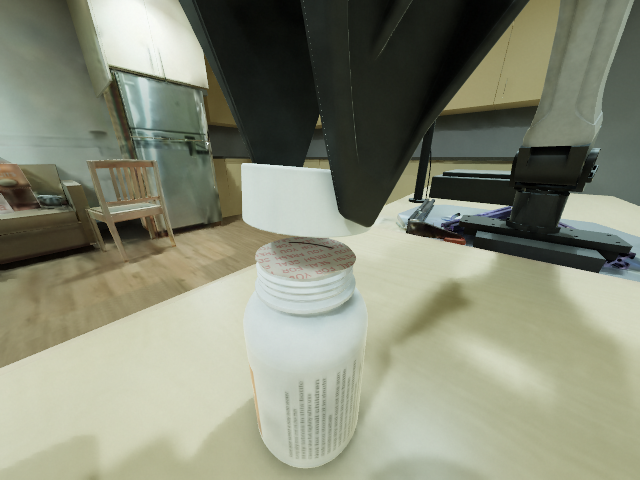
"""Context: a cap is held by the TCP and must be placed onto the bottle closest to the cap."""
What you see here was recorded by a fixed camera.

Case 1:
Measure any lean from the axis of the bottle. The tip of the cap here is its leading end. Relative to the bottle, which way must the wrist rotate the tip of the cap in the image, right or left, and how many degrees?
Right, 4 degrees
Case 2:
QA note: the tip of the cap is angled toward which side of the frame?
Left
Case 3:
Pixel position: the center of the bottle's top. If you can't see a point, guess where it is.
(304, 252)
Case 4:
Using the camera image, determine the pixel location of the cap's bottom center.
(308, 218)
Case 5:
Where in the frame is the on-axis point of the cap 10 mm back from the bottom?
(310, 189)
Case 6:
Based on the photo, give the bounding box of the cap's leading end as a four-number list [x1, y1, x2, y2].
[242, 207, 372, 238]
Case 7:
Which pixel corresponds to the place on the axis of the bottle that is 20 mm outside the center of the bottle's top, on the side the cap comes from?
(303, 199)
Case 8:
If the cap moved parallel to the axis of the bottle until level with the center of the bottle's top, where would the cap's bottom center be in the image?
(309, 252)
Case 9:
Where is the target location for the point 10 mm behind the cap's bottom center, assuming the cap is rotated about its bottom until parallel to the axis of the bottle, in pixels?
(308, 190)
